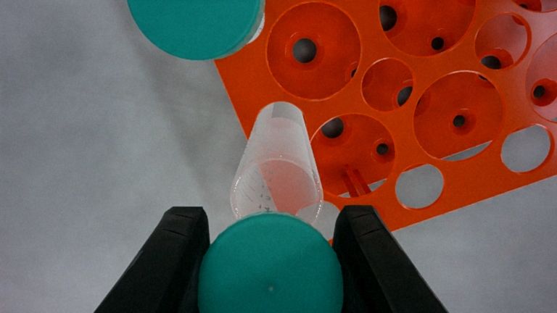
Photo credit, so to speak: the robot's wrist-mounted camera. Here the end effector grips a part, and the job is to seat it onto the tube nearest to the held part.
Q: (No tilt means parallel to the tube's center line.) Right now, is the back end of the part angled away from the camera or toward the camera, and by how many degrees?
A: Toward the camera, 23 degrees
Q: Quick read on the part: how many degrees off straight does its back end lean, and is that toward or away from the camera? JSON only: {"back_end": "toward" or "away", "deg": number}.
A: {"back_end": "toward", "deg": 23}
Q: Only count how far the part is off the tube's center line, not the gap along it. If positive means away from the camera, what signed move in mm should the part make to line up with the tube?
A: -10.6 mm
